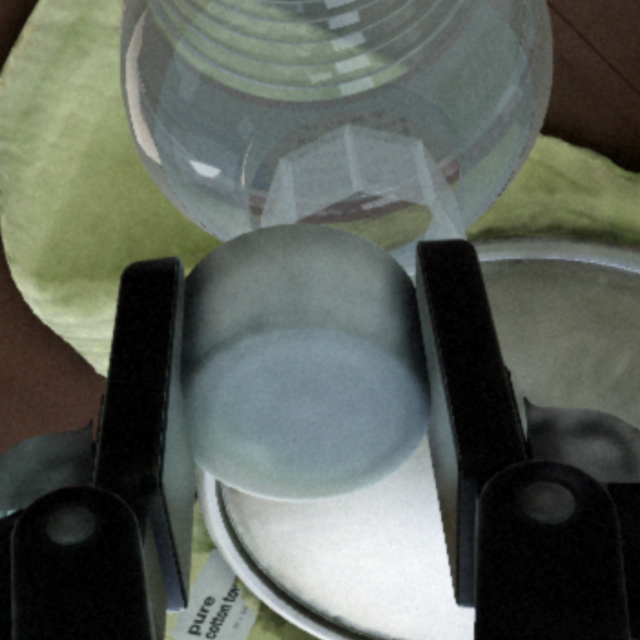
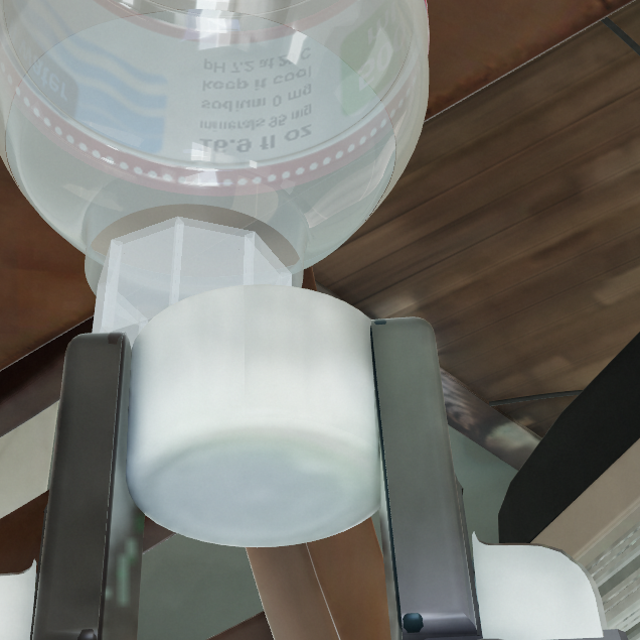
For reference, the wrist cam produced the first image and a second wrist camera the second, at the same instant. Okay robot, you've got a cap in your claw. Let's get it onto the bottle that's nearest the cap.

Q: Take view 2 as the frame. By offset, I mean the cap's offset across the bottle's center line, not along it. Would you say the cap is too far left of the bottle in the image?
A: No

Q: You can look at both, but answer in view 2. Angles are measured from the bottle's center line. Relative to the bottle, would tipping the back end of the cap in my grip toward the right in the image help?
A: No

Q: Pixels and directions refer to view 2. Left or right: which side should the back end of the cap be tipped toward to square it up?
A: Left

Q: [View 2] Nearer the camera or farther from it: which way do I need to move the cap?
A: Farther from it.
